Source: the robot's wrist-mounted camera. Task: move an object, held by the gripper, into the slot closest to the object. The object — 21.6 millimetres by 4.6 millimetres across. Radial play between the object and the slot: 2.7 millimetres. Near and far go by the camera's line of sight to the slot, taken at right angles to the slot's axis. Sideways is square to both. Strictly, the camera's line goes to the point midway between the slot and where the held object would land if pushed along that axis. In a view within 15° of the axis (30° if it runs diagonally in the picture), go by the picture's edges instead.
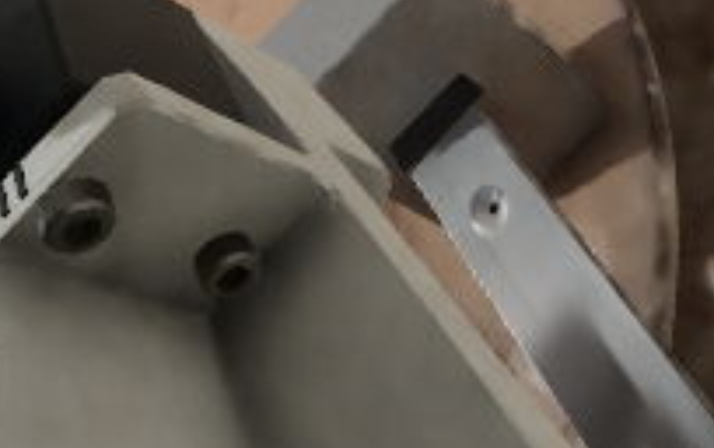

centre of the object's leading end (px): (446, 141)
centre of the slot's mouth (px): (432, 123)
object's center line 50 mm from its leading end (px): (571, 318)
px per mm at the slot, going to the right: 4.4
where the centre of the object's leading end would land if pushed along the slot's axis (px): (440, 133)
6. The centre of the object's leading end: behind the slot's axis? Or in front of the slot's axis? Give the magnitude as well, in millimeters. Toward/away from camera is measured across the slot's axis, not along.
behind, 4.5 mm
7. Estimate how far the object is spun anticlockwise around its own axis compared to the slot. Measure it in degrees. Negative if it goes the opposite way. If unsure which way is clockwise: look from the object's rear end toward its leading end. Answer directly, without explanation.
4
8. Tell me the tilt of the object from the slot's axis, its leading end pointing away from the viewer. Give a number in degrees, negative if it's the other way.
-3
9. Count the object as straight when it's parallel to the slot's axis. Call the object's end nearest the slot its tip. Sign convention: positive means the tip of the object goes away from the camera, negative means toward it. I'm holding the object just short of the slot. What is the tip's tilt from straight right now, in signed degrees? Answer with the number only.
-3
